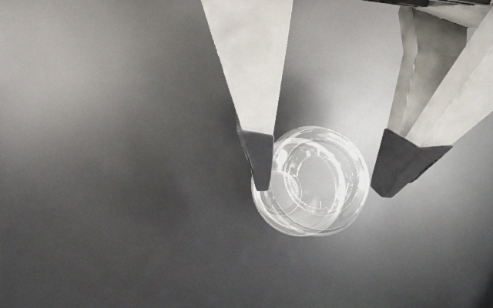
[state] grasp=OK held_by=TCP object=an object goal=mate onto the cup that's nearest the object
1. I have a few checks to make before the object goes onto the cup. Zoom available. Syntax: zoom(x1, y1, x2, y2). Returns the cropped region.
zoom(180, 88, 400, 308)
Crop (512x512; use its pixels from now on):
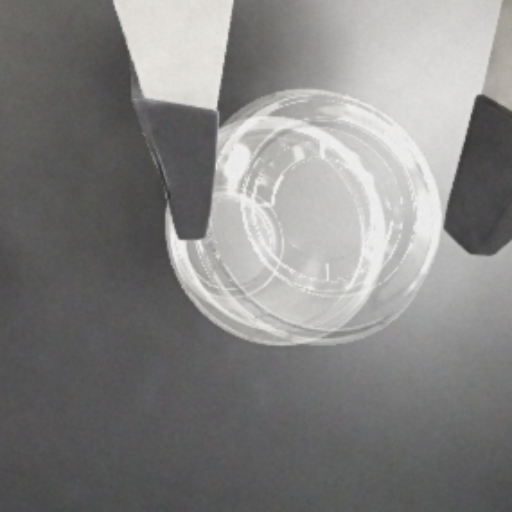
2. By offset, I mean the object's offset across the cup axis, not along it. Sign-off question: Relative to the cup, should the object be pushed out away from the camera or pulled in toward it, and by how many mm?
In toward the camera, 6.0 mm
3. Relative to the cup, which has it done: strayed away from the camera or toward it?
away
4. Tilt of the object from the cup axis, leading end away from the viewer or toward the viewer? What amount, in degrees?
2.8 degrees away
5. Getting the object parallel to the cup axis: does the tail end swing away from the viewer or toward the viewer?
away
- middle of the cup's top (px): (280, 227)
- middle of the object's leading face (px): (315, 212)
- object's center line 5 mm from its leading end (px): (324, 208)
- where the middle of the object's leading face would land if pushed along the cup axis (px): (307, 215)
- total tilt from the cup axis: 3.4 degrees
